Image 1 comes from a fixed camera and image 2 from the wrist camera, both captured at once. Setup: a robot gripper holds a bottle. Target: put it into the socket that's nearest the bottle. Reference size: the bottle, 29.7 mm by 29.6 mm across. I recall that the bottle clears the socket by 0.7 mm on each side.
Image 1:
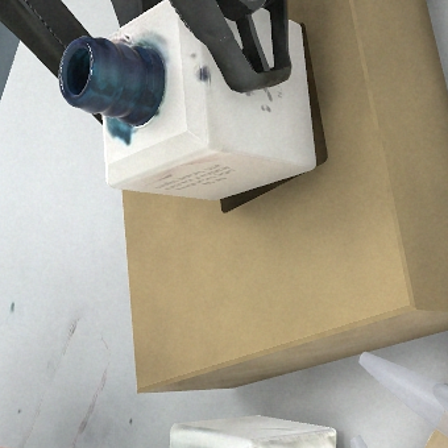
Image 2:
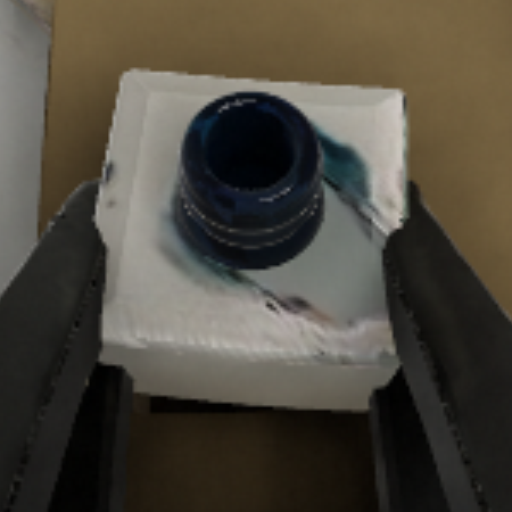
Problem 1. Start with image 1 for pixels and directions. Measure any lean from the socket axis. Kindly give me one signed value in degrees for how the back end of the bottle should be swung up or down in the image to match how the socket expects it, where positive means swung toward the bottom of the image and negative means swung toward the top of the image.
-3°
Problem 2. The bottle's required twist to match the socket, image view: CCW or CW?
CCW
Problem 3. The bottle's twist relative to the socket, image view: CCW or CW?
CW
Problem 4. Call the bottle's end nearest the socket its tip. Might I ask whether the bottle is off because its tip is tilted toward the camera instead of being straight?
No
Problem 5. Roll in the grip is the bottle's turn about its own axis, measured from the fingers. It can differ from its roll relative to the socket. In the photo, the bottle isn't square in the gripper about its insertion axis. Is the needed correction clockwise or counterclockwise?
Counterclockwise
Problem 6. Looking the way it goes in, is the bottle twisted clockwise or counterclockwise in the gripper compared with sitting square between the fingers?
It's twisted clockwise in the gripper.
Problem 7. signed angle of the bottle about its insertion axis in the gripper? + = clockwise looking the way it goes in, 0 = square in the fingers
+6°
